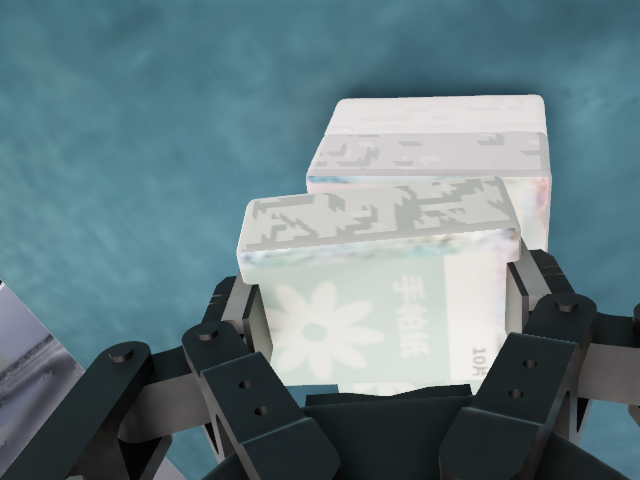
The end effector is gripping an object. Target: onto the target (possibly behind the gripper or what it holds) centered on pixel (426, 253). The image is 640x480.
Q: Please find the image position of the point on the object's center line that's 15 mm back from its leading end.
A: x=383, y=292
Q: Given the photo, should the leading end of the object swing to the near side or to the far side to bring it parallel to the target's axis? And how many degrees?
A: near side, 3 degrees
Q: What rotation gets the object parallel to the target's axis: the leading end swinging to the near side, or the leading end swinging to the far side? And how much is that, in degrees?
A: near side, 3 degrees
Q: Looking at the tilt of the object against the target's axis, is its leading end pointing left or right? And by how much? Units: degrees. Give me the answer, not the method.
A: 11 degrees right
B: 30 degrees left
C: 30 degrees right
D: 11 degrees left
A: D
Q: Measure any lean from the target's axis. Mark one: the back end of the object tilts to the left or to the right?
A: right
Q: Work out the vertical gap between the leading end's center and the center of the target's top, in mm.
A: 7.9 mm
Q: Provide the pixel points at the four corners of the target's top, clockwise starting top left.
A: x=304, y=177, x=553, y=178, x=540, y=324, x=326, y=312
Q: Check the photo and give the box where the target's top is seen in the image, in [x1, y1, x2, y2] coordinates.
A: [304, 177, 553, 324]
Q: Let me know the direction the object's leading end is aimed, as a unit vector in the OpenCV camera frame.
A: [0.03, -0.58, 0.82]
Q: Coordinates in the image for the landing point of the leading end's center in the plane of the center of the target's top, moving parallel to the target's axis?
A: x=384, y=244
